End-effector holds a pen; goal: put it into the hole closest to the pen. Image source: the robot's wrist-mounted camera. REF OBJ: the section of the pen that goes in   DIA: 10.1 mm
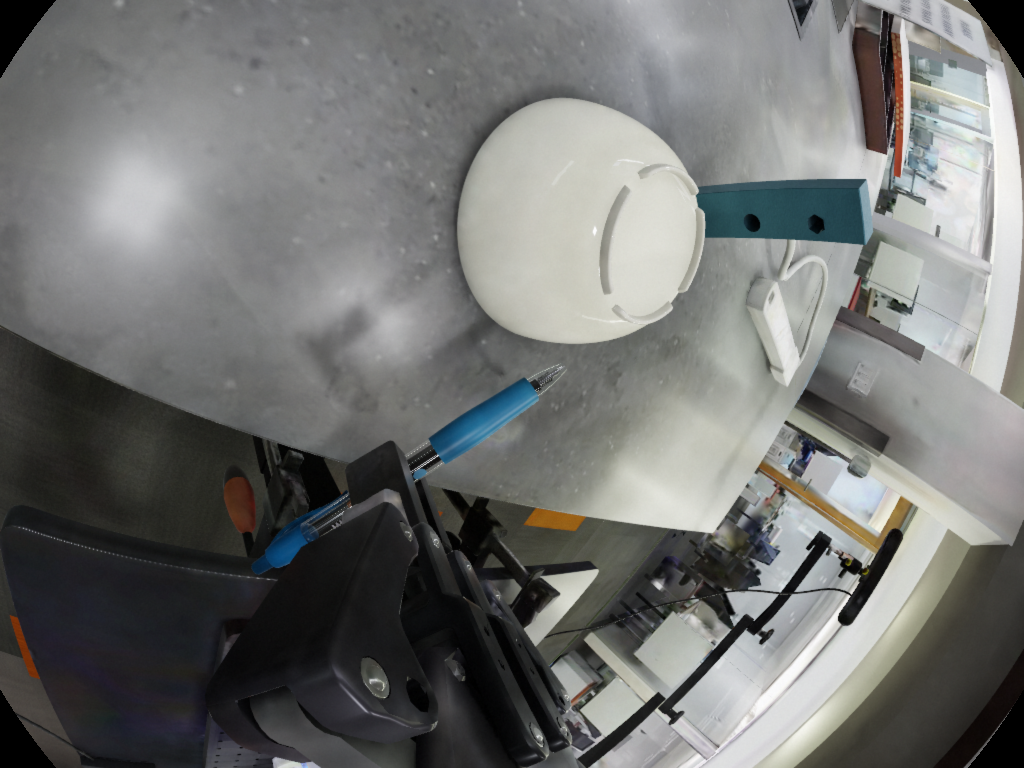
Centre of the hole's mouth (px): (751, 222)
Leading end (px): (563, 366)
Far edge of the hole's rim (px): (745, 227)
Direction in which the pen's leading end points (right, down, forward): [0.83, -0.54, 0.15]
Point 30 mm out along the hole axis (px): (728, 240)
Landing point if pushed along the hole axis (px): (750, 230)
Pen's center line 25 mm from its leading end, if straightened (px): (509, 405)
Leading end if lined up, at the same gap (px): (562, 357)

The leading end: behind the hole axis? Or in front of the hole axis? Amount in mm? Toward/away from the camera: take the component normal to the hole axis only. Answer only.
4 mm behind

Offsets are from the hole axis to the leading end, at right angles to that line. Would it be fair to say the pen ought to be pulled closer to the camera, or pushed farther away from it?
pulled

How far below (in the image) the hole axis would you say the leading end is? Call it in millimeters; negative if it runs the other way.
+3

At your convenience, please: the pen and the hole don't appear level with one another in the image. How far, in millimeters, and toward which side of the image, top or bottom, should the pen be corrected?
Toward the top, 3 mm

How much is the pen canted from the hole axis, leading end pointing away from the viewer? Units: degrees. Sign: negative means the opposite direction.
-9

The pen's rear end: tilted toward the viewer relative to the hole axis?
No
